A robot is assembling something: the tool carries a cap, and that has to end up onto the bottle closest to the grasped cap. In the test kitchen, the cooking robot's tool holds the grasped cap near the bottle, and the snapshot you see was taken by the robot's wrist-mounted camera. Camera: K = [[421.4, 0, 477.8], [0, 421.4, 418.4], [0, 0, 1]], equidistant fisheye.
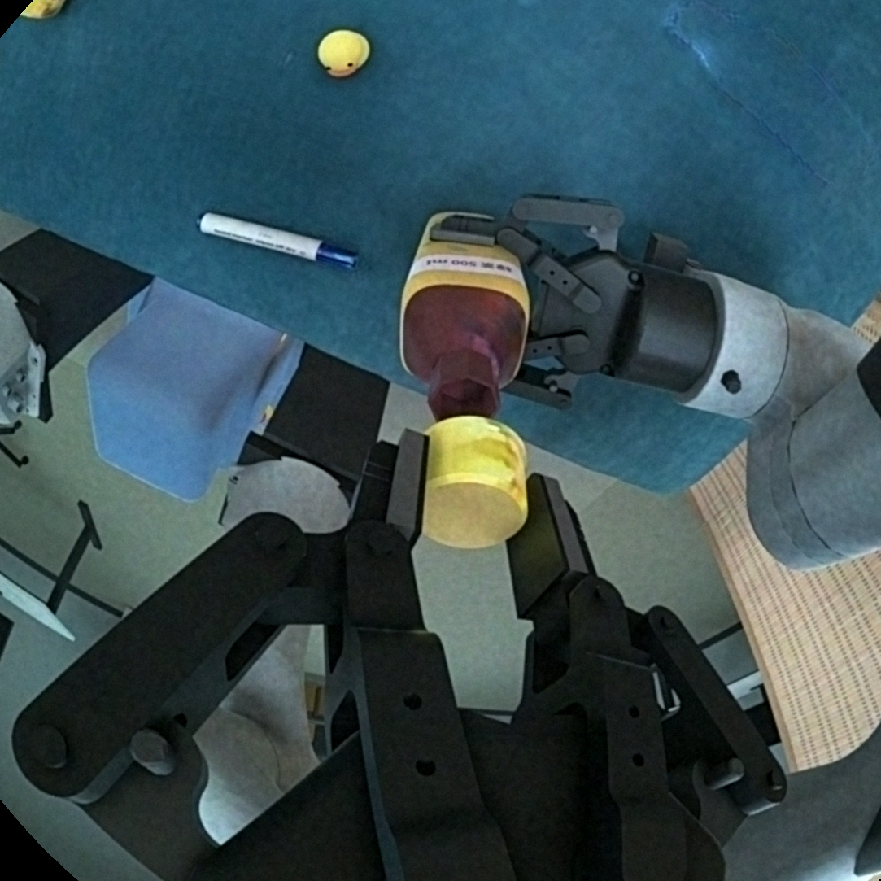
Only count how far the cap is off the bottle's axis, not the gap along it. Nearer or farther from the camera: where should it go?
farther
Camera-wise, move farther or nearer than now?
Farther
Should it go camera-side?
No.
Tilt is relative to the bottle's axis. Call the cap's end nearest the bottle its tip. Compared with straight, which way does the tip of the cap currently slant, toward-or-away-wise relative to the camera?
Away from the camera
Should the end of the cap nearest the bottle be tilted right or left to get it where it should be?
left
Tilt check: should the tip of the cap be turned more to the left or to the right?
left
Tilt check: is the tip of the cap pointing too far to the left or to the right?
right
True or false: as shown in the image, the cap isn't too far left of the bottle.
True
